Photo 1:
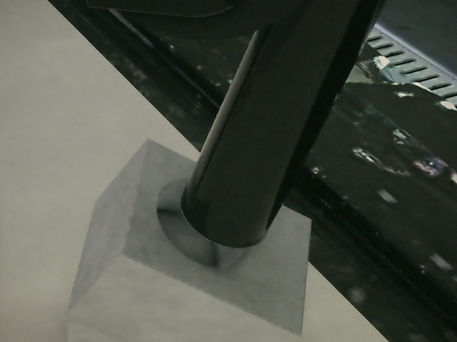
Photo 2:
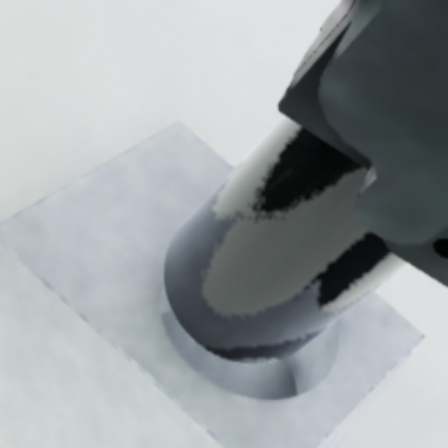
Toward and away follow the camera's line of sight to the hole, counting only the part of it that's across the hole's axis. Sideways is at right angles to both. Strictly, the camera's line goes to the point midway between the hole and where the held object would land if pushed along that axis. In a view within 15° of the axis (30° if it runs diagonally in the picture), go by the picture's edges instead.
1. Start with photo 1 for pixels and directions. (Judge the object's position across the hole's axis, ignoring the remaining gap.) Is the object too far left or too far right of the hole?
right
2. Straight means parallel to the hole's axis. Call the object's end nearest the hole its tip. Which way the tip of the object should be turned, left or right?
It should be turned to the left.
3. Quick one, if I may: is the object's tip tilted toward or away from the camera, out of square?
Toward
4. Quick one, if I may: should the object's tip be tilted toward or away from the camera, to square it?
Away
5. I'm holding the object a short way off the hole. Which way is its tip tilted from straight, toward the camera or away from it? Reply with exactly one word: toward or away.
toward
